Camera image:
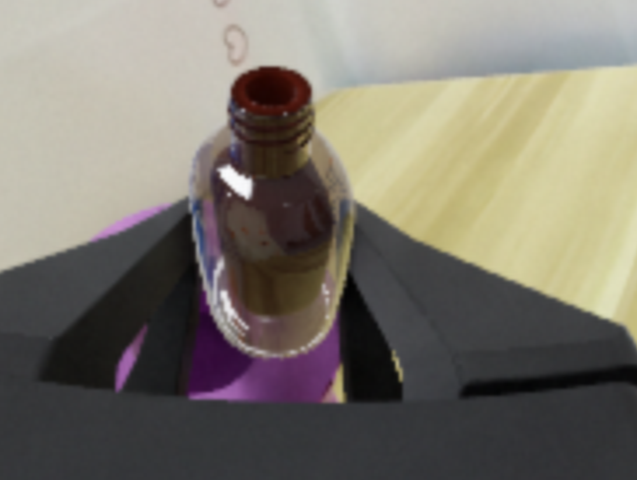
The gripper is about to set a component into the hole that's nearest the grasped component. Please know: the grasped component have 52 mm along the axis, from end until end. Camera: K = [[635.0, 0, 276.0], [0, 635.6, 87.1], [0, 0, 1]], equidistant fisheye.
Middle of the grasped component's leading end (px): (269, 294)
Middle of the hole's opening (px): (190, 319)
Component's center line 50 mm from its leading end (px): (271, 102)
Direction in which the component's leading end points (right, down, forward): [-0.01, 0.79, 0.61]
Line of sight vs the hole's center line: 27.3 degrees
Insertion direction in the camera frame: [-0.01, 0.74, 0.67]
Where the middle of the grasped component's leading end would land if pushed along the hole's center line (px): (269, 323)
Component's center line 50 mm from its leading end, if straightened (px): (270, 121)

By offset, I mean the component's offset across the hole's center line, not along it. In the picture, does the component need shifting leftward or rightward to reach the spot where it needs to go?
It needs shifting leftward.

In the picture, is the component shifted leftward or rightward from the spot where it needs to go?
It's shifted rightward.

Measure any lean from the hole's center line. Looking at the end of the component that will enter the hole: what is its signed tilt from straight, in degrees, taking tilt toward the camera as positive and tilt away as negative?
4.8°

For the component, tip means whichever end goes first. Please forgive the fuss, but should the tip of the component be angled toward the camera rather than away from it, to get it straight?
No

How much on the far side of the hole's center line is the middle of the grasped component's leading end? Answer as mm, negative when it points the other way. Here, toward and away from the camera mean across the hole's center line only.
-3
